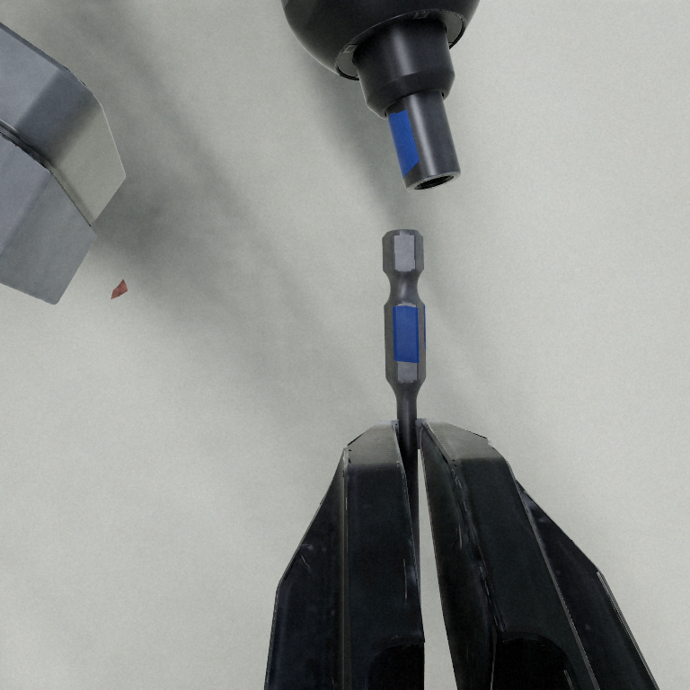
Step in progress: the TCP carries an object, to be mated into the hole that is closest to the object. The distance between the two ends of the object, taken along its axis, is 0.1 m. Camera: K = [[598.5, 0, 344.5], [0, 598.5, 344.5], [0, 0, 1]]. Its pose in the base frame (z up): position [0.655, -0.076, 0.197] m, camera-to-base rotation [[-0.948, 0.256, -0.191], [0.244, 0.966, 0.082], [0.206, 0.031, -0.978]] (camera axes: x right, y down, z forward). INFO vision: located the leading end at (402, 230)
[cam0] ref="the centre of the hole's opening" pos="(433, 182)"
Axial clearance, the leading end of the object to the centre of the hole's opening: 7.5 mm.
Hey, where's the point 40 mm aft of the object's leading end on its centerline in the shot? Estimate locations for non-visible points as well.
(407, 459)

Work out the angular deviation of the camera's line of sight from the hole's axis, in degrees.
79.9°

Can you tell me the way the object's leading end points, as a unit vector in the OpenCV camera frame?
[-0.03, -1.00, -0.08]

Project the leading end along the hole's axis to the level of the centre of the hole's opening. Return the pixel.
(391, 188)

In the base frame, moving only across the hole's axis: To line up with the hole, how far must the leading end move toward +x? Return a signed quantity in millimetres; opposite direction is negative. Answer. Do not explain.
-9.2

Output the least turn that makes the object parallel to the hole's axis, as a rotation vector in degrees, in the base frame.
[5, -1, 12]

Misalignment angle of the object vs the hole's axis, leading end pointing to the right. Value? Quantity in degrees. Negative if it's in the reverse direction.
13.0

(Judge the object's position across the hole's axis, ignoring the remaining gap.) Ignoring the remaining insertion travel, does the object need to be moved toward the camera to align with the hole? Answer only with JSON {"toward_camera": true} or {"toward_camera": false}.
{"toward_camera": false}

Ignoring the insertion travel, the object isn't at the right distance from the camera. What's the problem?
It's too close to the camera.

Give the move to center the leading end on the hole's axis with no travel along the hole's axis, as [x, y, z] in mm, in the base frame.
[-9.2, 0.2, -3.6]

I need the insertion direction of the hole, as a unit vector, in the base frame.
[0.00, -1.00, -0.04]

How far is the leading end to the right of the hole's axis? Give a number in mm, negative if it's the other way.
-7.3

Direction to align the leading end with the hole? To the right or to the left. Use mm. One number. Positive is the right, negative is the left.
7.3
